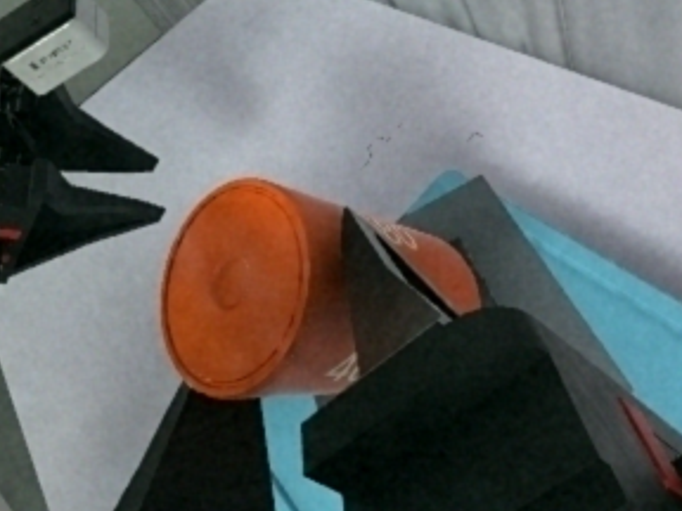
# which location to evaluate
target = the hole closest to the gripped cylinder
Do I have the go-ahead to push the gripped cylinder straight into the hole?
Not yet. Swing the gripped cylinder's back end 15° right and 17° up in the image, pivoting on its leading end. Then push it straight in.
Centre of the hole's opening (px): (427, 328)
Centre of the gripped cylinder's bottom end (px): (413, 307)
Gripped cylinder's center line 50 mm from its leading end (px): (315, 293)
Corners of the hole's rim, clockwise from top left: (340, 301), (459, 235), (533, 360), (390, 438)
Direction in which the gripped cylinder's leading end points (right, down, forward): [0.59, 0.33, 0.74]
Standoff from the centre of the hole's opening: 17.2 mm
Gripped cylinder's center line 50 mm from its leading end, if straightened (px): (354, 227)
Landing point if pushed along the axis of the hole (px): (428, 329)
